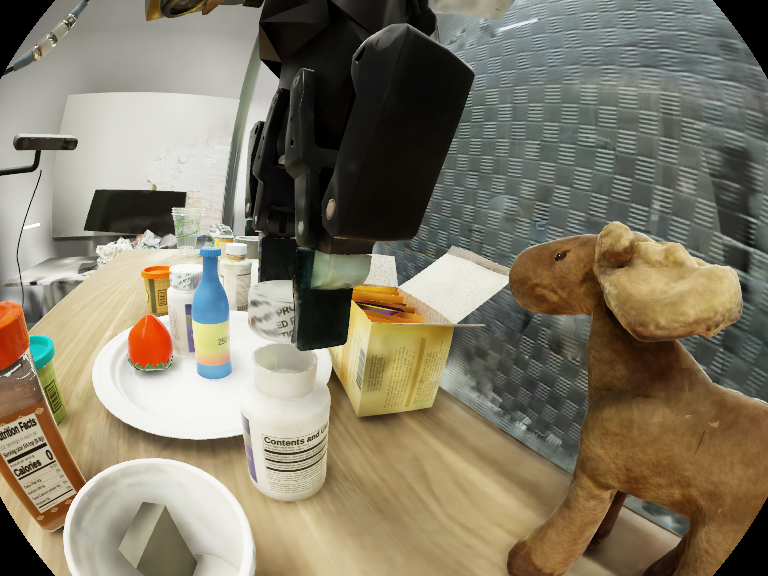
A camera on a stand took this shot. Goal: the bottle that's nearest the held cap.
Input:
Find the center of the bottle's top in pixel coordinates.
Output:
(284, 356)
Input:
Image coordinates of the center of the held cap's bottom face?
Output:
(290, 326)
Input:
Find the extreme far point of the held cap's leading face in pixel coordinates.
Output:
(290, 312)
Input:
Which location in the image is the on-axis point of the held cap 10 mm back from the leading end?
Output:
(291, 305)
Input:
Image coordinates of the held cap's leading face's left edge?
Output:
(247, 324)
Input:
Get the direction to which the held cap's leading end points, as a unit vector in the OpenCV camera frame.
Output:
[-0.14, 0.97, 0.22]
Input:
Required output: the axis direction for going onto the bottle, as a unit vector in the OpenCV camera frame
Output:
[-0.14, 0.96, 0.23]
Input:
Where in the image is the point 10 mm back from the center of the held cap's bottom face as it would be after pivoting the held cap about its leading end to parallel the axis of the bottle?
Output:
(291, 305)
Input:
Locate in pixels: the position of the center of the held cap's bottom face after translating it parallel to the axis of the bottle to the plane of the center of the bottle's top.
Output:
(289, 356)
